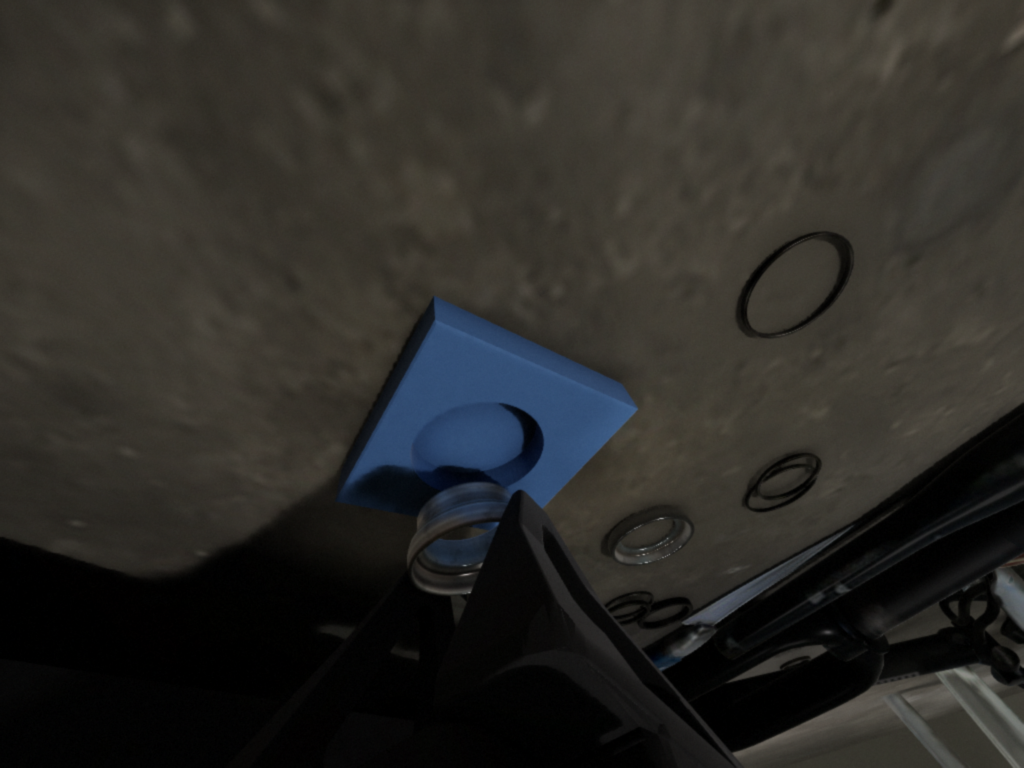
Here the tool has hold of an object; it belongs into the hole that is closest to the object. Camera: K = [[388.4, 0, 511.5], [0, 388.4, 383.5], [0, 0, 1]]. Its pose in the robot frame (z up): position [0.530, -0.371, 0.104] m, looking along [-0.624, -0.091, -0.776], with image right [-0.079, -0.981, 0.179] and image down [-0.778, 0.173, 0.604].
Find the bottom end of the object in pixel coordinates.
(466, 513)

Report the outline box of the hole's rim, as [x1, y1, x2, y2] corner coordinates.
[410, 402, 543, 495]

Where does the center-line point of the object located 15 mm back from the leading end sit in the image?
(475, 553)

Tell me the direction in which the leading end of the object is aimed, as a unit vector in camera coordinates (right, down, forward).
[-0.26, -0.59, 0.76]

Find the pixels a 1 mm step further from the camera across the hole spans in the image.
2.0

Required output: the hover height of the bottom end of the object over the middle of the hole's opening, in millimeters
8.9 mm

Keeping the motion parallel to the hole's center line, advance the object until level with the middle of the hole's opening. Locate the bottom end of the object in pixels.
(464, 492)

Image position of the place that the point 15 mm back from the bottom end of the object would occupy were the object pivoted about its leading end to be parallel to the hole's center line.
(470, 554)

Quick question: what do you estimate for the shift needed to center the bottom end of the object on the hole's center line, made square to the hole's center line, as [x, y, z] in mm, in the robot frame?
[19.3, -7.9, 0.0]

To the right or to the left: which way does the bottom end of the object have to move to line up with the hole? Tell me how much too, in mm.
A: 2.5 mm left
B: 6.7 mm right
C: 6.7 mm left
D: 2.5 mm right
B

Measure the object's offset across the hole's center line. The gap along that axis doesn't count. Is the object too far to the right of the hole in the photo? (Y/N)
N

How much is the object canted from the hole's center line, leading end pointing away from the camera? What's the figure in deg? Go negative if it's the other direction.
0

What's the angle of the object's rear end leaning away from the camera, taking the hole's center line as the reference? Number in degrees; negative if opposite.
0

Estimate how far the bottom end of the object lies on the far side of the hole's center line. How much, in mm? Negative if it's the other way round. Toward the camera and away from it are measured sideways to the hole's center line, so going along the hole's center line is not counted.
+19.8

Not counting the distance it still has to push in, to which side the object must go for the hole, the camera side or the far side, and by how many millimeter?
To the camera side, 19.8 mm.

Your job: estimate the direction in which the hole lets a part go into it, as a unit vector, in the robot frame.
[0.00, 0.00, -1.00]

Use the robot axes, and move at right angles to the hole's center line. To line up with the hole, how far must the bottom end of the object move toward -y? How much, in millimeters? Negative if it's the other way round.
+7.9

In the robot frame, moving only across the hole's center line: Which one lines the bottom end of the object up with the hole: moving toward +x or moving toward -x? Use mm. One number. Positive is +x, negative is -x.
+19.3

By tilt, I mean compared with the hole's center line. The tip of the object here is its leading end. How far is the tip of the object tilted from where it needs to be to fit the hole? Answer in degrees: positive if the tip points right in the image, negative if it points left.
-5°
